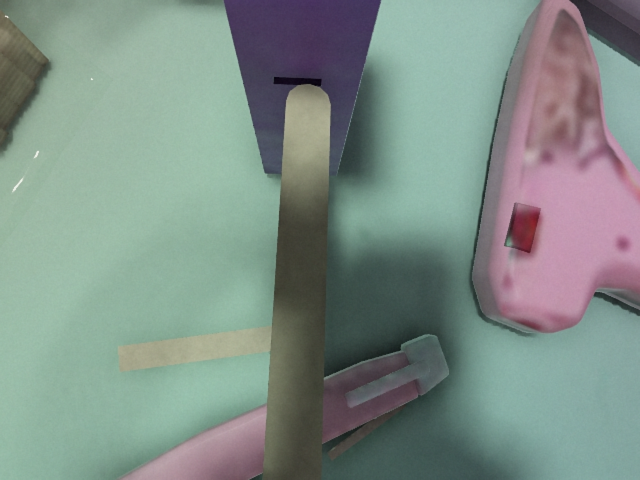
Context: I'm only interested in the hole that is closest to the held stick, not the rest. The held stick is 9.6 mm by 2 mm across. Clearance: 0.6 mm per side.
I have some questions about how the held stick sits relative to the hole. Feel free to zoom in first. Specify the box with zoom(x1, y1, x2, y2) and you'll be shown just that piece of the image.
zoom(170, 60, 380, 270)
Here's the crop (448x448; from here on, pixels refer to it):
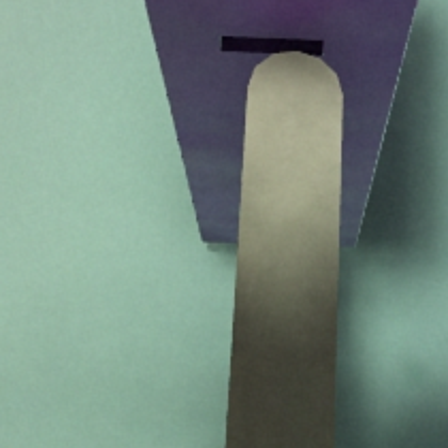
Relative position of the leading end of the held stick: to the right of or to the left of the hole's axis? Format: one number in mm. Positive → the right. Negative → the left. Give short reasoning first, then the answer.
Leading end at [296, 57], hole at [271, 45]
Gap along the axis ≈ 2.2 mm
Pushed straight in, it lands at [296, 37]
Its miss has a component of 25.1 px to the right
Scale that way ≈ 9.57 px/mm
Offset = 25.1 / 9.57 = 2.6 mm
Answer: 2.6
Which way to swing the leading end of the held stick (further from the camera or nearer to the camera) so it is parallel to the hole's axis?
Nearer
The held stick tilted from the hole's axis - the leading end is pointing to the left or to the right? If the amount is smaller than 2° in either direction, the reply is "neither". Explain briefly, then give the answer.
Leading end at [296, 57]
30 mm back along its center line: [284, 324]
If it were straight, that would be at [288, 341]
The difference has a component of 5.1 px to the left
At about 10.43 px/mm, that's 5.1 / 10.43 = 0.5 mm
Its tail end leans asin(0.5 / 30) = 1° that way, so its leading end points to the right
Answer: neither
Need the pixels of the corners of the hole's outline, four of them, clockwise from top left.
[218, 35], [323, 40], [322, 55], [220, 51]
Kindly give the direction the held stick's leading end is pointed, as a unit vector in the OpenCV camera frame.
[0.03, -0.94, 0.34]
